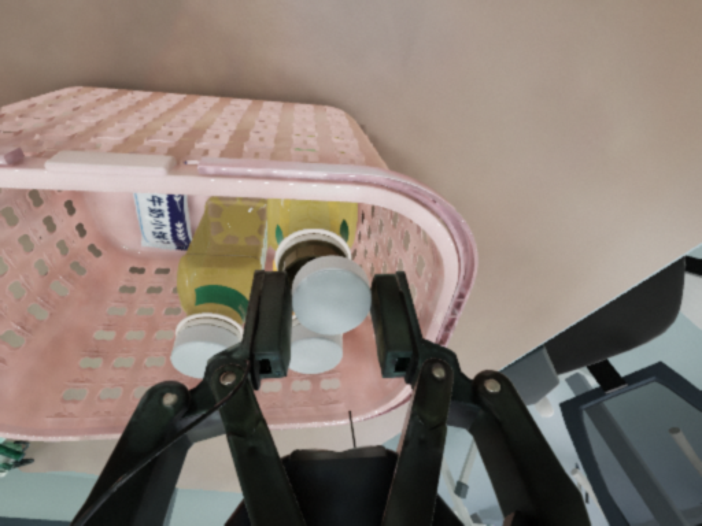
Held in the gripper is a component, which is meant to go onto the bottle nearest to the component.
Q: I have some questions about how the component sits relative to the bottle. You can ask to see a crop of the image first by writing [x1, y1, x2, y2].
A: [220, 210, 400, 390]
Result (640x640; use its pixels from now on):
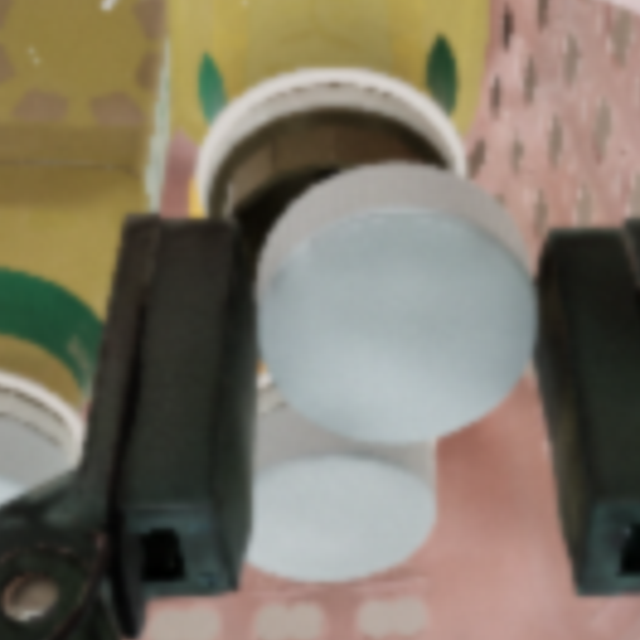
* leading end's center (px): (395, 284)
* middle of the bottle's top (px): (336, 248)
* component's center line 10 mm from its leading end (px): (398, 323)
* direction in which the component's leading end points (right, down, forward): [-0.10, -0.45, 0.89]
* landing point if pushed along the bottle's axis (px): (391, 244)
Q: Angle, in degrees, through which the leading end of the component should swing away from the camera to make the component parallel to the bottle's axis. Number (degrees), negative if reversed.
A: -13
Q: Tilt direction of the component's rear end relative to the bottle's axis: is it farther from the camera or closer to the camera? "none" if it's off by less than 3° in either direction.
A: closer
